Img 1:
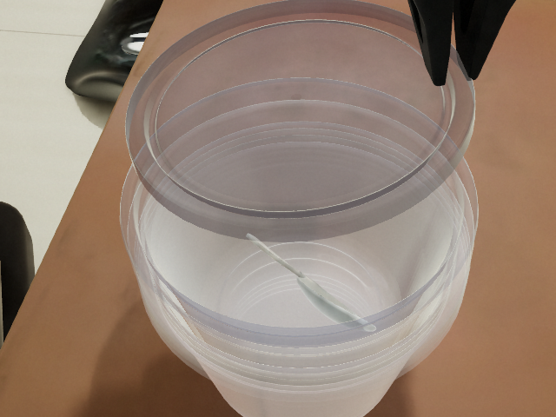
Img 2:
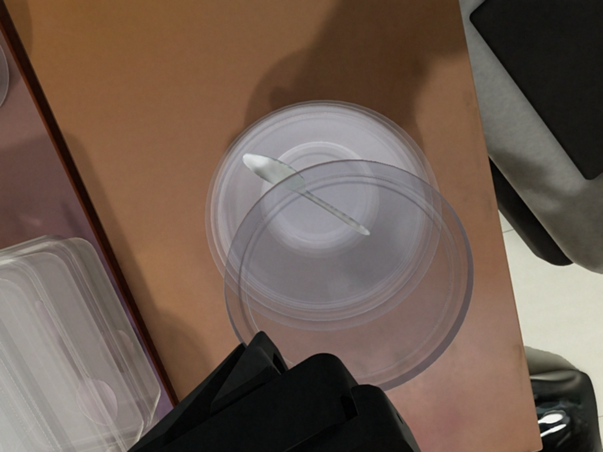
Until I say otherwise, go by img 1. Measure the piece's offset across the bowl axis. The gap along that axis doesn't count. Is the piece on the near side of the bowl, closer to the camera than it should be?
No
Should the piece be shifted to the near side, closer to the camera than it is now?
Yes
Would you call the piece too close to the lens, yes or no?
No
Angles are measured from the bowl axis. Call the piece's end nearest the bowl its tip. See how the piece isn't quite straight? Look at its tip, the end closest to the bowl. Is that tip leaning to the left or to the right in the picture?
Right
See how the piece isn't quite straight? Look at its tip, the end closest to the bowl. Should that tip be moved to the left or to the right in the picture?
Left
